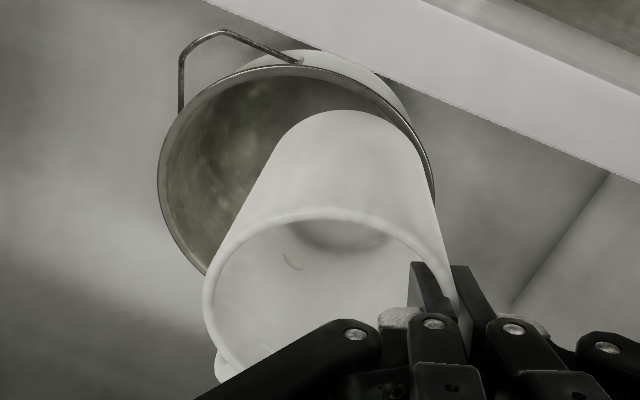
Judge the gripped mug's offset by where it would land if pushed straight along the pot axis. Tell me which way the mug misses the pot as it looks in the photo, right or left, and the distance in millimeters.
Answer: Right, 20 millimeters

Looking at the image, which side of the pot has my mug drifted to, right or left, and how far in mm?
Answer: Right, 20 mm

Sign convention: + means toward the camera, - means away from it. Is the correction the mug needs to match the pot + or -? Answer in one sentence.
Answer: The correction is -.

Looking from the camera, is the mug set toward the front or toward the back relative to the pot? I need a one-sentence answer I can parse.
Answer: It is set toward the front.
